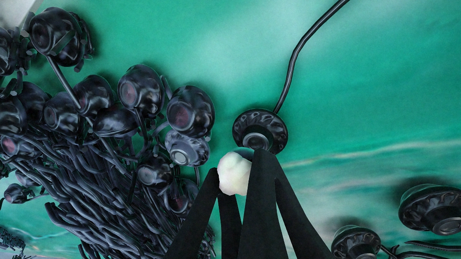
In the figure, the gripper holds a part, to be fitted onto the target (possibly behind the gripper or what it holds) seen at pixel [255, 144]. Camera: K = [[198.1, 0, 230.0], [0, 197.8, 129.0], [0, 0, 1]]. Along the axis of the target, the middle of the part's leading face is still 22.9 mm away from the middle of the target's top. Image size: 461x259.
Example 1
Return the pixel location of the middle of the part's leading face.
(246, 164)
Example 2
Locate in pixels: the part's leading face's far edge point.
(241, 178)
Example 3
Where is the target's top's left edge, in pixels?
(242, 139)
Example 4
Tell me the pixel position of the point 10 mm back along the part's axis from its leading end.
(239, 176)
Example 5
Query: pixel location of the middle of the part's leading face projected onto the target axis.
(247, 166)
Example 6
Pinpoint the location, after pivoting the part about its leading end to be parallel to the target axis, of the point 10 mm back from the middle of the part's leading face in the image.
(241, 177)
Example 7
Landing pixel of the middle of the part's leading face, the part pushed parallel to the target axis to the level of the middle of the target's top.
(254, 142)
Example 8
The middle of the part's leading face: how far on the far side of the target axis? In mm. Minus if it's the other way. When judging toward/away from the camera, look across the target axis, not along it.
-1
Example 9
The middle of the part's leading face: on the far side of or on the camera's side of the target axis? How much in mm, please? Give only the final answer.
1 mm to the camera's side
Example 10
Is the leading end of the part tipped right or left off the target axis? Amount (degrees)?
6° right
